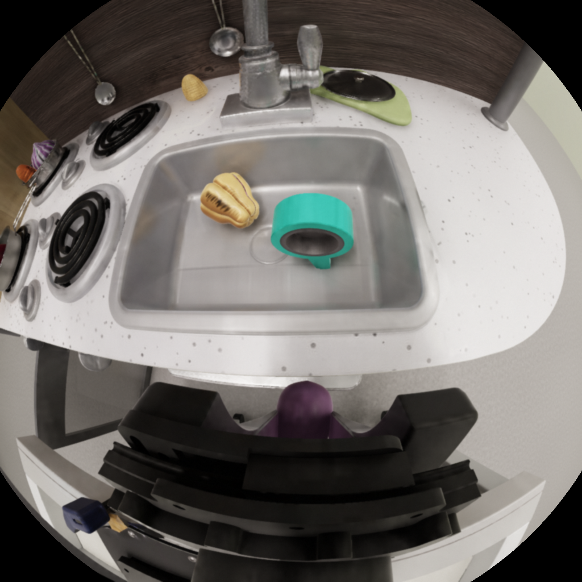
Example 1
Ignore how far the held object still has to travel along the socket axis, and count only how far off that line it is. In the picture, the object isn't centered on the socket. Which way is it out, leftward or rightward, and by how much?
Rightward, 1.8 mm
